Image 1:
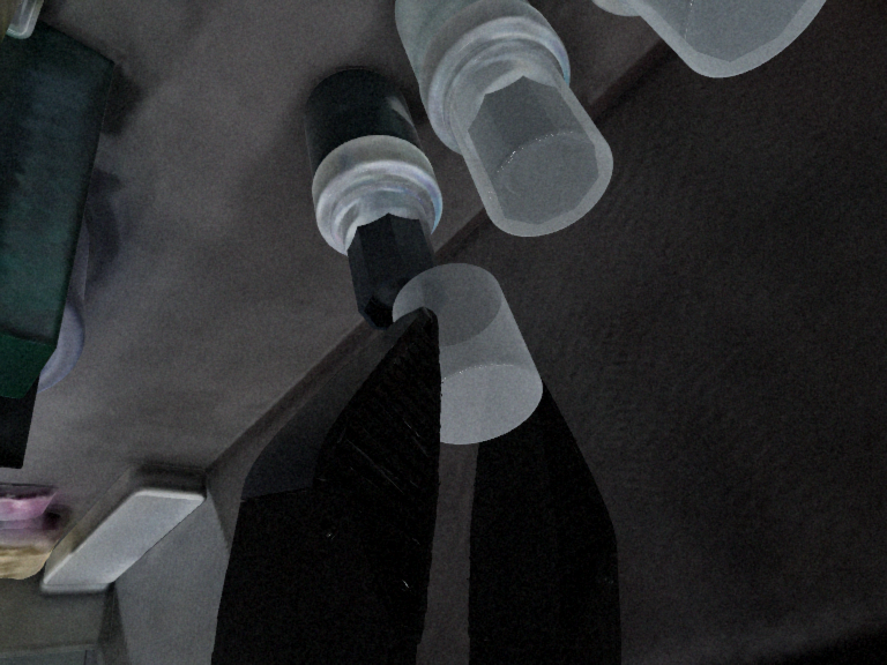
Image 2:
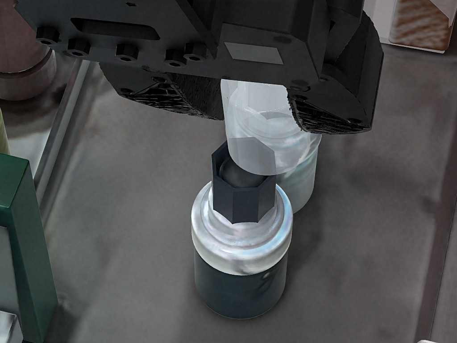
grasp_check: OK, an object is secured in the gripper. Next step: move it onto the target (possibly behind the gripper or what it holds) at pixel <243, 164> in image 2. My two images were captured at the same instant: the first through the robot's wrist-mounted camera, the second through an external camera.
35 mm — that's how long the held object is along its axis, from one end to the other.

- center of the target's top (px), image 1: (404, 304)
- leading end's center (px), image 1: (447, 307)
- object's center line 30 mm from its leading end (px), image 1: (475, 390)
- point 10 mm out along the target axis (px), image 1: (411, 332)
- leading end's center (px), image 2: (269, 143)
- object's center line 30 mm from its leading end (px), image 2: (264, 90)
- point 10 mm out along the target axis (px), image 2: (244, 149)
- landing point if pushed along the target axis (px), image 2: (268, 149)
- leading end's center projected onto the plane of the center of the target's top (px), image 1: (444, 295)

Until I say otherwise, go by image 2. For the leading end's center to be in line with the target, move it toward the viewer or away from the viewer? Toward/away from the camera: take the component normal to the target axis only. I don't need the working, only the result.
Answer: toward

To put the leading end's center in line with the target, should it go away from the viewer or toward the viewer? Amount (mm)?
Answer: toward, 7.0 mm

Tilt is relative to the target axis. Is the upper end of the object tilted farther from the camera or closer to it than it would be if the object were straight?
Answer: farther

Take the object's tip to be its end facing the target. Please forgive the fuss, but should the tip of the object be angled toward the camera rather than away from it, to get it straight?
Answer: No
